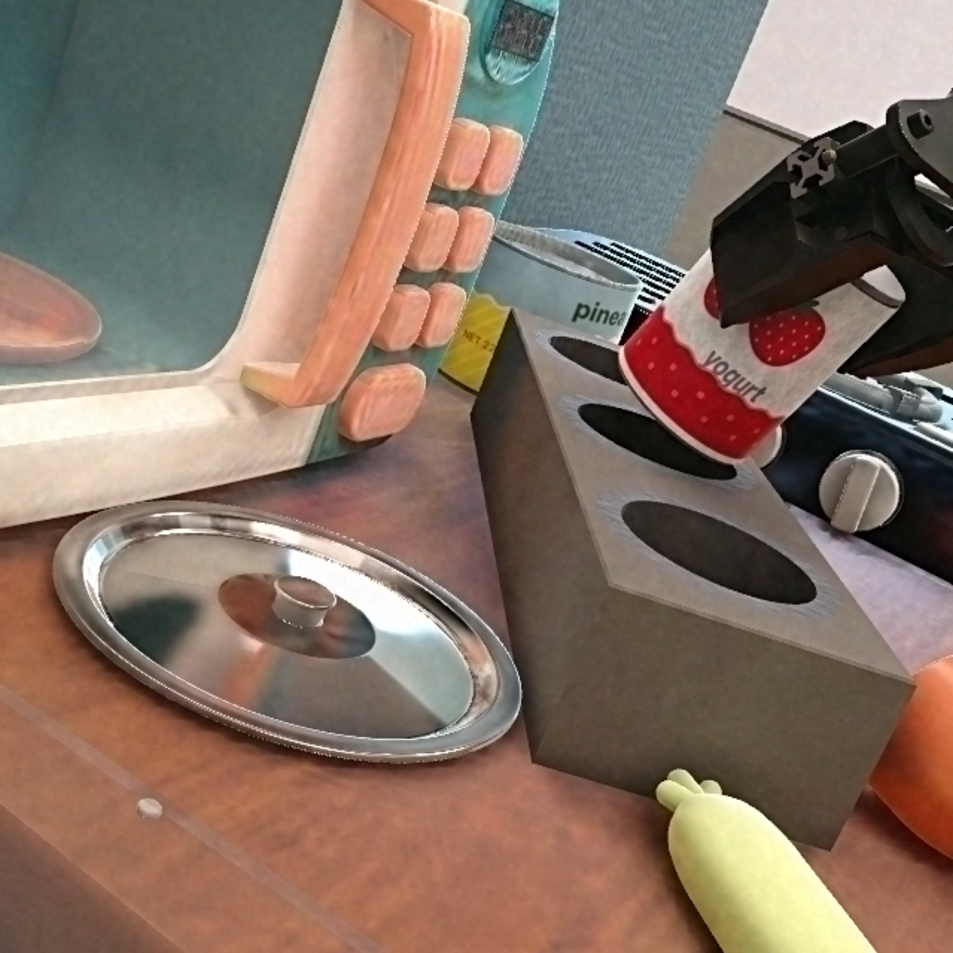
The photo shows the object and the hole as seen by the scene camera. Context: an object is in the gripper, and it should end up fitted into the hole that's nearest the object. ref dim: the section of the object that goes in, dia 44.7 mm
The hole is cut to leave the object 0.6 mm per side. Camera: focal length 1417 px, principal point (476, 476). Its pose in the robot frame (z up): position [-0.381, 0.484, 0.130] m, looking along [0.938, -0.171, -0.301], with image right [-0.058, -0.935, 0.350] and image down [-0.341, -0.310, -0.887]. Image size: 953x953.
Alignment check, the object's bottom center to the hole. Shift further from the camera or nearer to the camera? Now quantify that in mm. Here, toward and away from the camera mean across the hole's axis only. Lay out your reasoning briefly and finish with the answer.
Bottom at (680, 406), hole at (657, 440)
Gap along the axis ≈ 11.0 mm
Pushed straight in, it lands at (664, 443)
Its miss has a component of 0.4 px further from the camera
Scale that way ≈ 0.87 px/mm
Offset = 0.4 / 0.87 = 0.5 mm
Answer: nearer, 0.5 mm
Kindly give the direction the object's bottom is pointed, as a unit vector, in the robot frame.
[0.22, 0.27, -0.94]
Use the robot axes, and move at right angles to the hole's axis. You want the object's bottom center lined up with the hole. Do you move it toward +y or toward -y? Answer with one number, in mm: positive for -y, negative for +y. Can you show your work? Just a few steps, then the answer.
Move to the right ≈ -2.0 mm, along [-0.29, -0.96, 0.00]
Move further from the camera ≈ -0.5 mm, along [0.96, -0.29, 0.00]
y: -2.0 × -0.96 + -0.5 × -0.29 = 2.1 mm
Answer: -2.1
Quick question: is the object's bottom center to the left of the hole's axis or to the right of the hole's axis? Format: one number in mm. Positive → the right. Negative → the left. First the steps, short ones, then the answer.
Bottom at (680, 406), hole at (657, 440)
Gap along the axis ≈ 11.0 mm
Pushed straight in, it lands at (664, 443)
Its miss has a component of 7.4 px to the right
Scale that way ≈ 3.75 px/mm
Offset = 7.4 / 3.75 = 2.0 mm
Answer: 2.0
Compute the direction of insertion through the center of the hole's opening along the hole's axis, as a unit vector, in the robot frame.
[0.00, 0.00, -1.00]
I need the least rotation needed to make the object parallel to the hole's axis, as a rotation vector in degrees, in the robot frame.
[-16, 13, 0]
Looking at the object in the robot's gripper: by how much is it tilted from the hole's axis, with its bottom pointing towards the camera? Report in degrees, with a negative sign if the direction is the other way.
-8
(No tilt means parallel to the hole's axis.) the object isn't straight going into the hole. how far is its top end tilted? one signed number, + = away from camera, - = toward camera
-8°
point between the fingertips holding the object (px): (783, 305)
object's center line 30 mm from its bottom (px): (757, 325)
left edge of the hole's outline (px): (578, 407)
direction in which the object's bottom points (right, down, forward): [-0.59, 0.67, 0.44]
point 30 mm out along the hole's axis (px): (701, 338)
